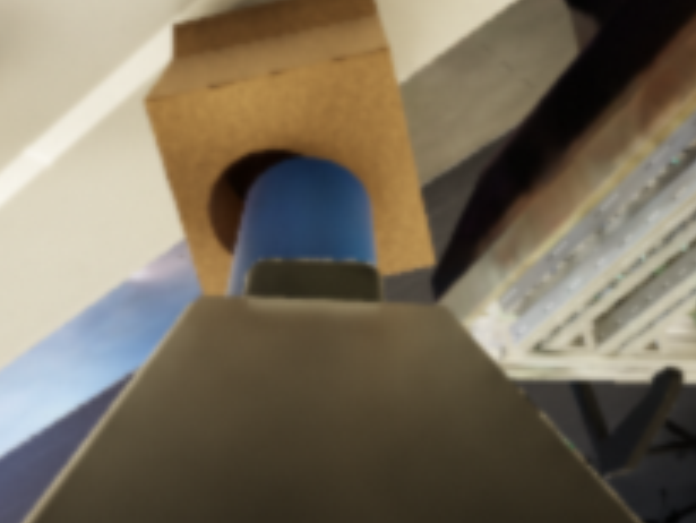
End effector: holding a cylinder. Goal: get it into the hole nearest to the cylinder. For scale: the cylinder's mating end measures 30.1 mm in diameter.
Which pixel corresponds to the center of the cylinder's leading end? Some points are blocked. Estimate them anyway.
(308, 213)

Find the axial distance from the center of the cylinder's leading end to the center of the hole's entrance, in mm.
1.1 mm

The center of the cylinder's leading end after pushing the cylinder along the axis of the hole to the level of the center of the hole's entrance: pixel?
(308, 211)
